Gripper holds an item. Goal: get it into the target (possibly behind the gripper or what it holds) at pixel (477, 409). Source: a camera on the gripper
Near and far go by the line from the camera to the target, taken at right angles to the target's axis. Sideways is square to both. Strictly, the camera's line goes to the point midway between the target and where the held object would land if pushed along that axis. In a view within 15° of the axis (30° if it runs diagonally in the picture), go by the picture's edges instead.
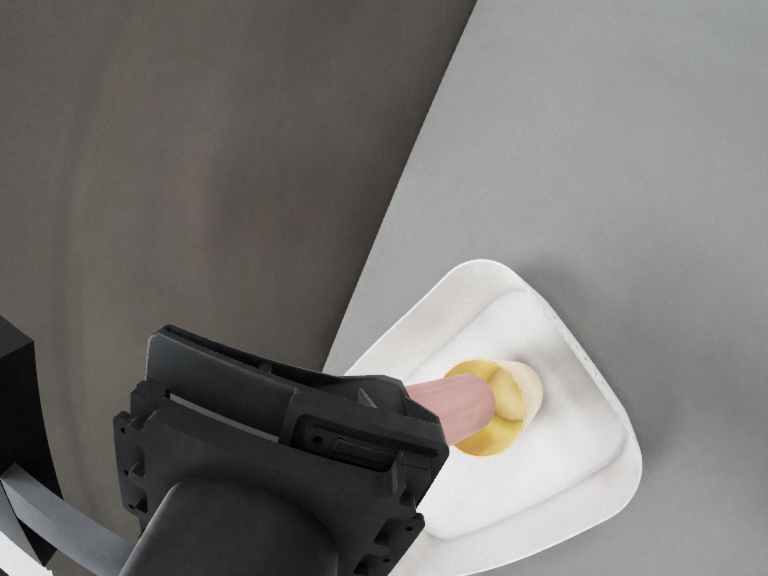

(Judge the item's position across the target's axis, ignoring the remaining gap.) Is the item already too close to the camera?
No
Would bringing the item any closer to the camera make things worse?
No
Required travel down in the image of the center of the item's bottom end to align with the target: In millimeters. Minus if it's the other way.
+6.9
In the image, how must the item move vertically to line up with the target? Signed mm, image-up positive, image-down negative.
-6.9 mm
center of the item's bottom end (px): (468, 402)
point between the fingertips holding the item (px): (374, 414)
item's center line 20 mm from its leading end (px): (454, 408)
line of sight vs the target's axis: 29 deg
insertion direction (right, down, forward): [0.67, 0.09, 0.74]
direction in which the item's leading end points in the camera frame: [0.66, 0.09, 0.75]
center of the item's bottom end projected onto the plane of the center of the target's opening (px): (470, 401)
